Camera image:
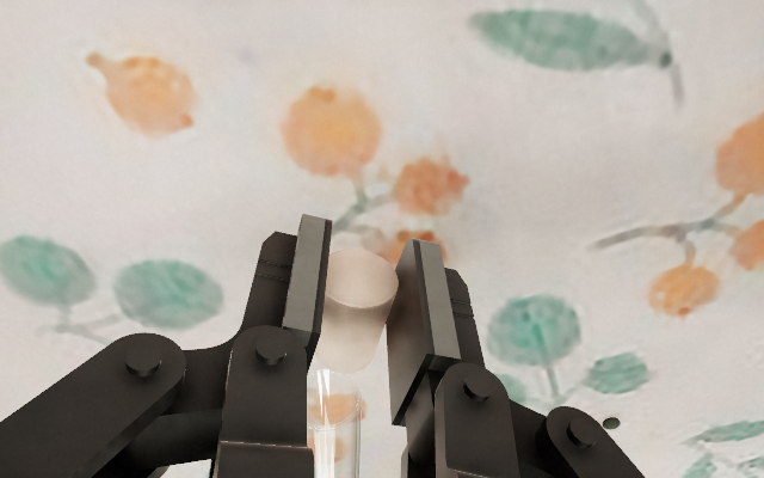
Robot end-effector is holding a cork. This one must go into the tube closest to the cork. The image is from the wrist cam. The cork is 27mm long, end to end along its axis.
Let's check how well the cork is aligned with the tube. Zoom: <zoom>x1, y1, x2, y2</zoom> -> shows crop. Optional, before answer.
<zoom>200, 178, 500, 478</zoom>
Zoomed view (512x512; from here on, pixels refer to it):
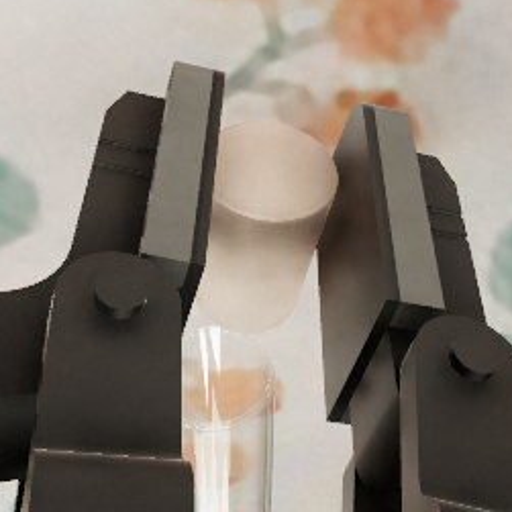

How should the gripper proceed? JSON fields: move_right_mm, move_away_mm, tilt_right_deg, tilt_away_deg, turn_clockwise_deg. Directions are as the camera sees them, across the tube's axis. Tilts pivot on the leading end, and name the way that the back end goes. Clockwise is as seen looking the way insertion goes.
{"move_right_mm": -5.1, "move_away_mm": -7.4, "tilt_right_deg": -6, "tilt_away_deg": 6, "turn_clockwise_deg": 0}
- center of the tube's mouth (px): (211, 373)
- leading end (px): (245, 292)
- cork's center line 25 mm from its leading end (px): (266, 177)
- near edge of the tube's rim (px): (211, 421)
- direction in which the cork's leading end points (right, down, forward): [-0.16, 0.74, 0.65]
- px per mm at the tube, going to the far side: 5.3
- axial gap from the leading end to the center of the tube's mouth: 9.6 mm
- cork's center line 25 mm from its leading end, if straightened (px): (246, 164)
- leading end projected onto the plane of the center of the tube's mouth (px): (244, 335)
